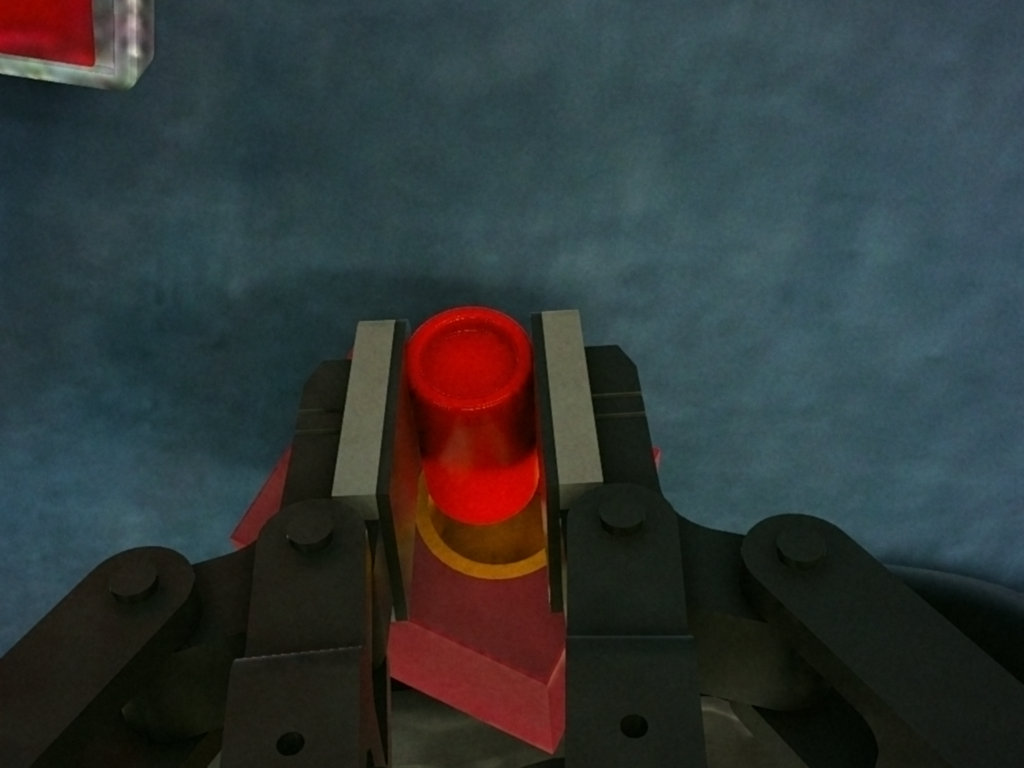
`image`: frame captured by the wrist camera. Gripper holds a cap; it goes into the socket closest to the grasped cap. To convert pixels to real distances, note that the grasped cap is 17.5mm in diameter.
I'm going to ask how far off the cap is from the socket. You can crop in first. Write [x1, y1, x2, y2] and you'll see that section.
[360, 320, 700, 660]
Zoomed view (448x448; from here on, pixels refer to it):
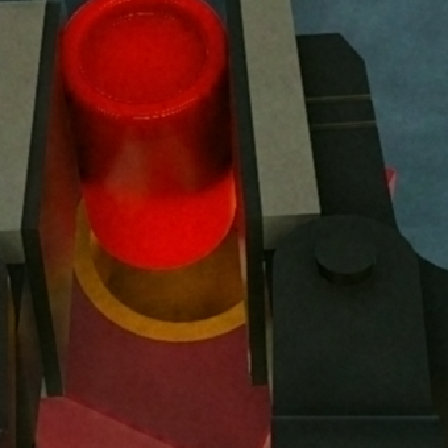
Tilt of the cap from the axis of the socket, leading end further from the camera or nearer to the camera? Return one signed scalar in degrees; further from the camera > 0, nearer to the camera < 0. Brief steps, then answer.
Leading end at [161, 205]
30 mm back along its center line: [143, 52]
If it were straight, that would be at [140, 71]
The difference has a component of 18.9 px further from the camera
At about 8.37 px/mm, that's 18.9 / 8.37 = 2.3 mm
Its tail end leans asin(2.3 / 30) = 4° that way, so its leading end points nearer to the camera
So: -4
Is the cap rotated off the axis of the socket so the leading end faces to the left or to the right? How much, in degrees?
Left, 1°
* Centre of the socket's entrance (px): [182, 236]
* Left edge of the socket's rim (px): [90, 249]
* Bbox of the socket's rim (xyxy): [90, 154, 274, 322]
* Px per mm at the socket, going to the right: 8.2
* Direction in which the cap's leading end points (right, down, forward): [0.04, 0.58, 0.81]
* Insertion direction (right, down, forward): [0.05, 0.51, 0.86]
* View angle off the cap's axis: 31°
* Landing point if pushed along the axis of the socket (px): [166, 238]
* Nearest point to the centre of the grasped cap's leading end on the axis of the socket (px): [177, 202]
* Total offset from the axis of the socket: 1.9 mm
